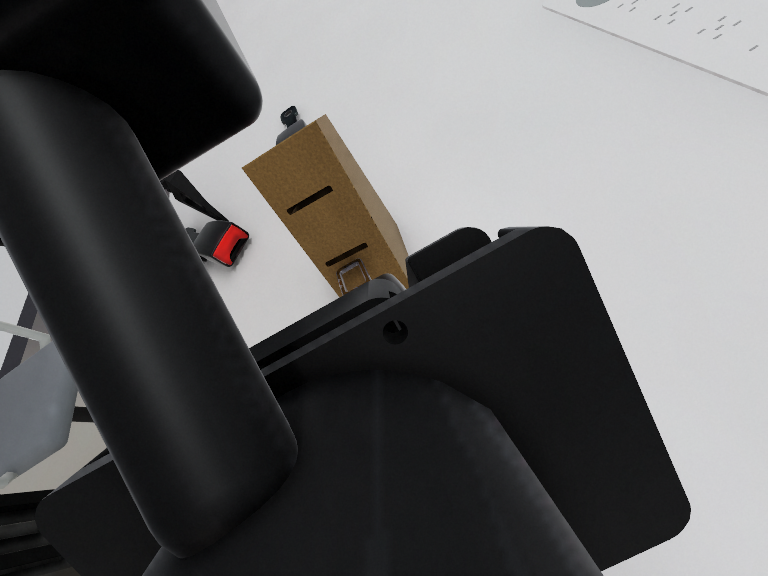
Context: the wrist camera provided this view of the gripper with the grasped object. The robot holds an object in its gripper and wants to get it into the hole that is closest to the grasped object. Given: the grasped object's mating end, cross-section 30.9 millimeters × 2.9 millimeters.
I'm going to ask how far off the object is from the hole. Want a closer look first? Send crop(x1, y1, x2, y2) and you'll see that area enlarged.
crop(300, 220, 400, 320)
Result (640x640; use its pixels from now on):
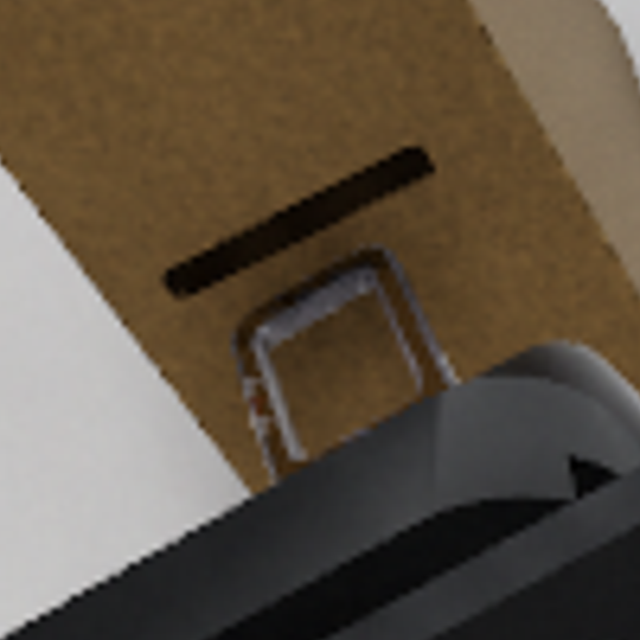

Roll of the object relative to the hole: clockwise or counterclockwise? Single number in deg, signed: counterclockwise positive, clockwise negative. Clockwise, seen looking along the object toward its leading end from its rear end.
-2

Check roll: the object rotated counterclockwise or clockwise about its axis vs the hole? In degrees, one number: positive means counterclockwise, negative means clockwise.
-2

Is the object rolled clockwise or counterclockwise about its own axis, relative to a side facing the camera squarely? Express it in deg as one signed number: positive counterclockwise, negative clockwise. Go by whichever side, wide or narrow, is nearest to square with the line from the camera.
11

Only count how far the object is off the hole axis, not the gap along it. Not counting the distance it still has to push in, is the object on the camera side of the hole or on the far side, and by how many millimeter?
On the far side, 6.4 mm.

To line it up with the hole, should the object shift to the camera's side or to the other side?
the camera's side

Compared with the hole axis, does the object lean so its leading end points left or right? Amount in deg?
Left, 15°
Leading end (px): [308, 287]
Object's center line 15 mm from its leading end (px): [337, 362]
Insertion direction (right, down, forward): [-0.03, -0.55, 0.84]
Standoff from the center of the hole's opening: 1.5 mm
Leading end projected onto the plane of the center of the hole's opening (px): [309, 280]
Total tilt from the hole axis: 15°
